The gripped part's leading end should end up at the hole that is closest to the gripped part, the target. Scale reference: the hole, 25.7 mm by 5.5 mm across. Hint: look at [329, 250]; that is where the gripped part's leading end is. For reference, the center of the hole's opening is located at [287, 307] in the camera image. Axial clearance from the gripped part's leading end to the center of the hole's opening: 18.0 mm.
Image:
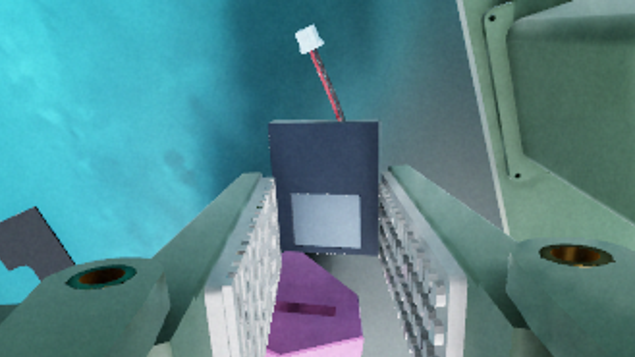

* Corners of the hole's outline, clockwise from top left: [239, 297], [335, 306], [336, 316], [236, 307]
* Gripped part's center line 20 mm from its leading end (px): [325, 168]
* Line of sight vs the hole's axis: 61°
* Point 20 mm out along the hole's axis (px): [293, 235]
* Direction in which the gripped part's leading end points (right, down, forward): [0.05, 0.90, 0.43]
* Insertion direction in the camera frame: [-0.10, 0.90, 0.43]
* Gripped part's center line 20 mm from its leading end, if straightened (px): [338, 168]
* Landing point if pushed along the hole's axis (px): [321, 314]
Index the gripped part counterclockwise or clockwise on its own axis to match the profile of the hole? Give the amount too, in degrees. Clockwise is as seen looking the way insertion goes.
14° counterclockwise
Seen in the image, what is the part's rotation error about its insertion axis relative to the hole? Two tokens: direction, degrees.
clockwise 14
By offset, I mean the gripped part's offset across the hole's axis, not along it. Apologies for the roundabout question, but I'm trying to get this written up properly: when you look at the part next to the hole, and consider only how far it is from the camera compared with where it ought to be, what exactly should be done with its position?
Move it farther from the camera
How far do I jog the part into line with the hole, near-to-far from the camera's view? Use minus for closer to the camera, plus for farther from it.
+1.9 mm
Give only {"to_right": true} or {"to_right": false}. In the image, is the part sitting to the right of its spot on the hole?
{"to_right": true}
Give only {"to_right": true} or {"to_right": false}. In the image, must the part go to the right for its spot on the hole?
{"to_right": false}
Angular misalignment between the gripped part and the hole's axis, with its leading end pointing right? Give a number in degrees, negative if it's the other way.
9
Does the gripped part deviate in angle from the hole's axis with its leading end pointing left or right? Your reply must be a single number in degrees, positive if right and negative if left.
9
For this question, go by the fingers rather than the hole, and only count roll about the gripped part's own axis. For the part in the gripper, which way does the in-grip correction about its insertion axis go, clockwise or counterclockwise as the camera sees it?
counterclockwise
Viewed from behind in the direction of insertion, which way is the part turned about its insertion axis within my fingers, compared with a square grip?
Clockwise
